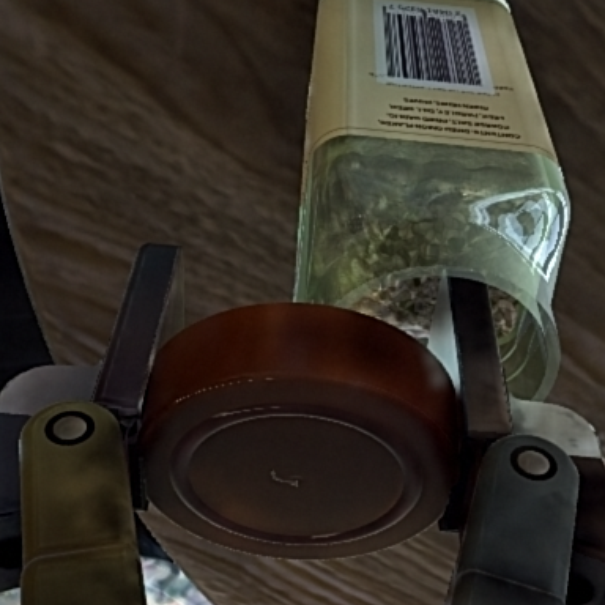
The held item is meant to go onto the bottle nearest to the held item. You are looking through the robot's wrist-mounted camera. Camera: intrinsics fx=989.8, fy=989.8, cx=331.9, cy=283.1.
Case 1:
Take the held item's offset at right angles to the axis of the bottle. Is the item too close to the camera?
Yes.
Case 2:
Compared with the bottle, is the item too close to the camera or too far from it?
Too close
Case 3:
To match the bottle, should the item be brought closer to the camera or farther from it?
Farther
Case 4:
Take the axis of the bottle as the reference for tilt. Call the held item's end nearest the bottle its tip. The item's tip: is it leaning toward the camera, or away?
toward
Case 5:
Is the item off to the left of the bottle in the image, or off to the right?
It's off to the left.
